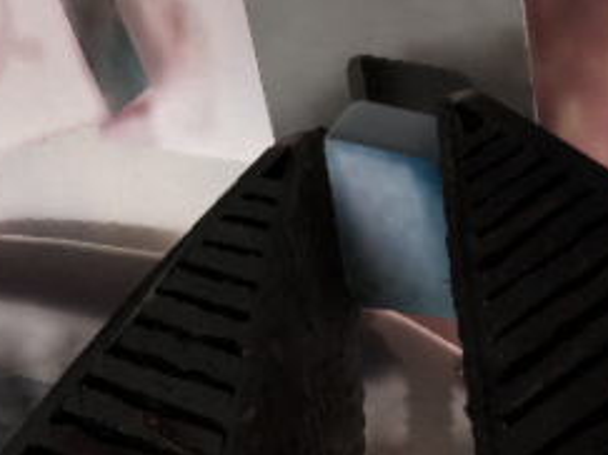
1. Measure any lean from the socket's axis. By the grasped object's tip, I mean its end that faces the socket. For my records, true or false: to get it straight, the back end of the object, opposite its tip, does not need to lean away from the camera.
False

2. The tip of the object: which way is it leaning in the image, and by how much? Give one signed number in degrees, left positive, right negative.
-3°
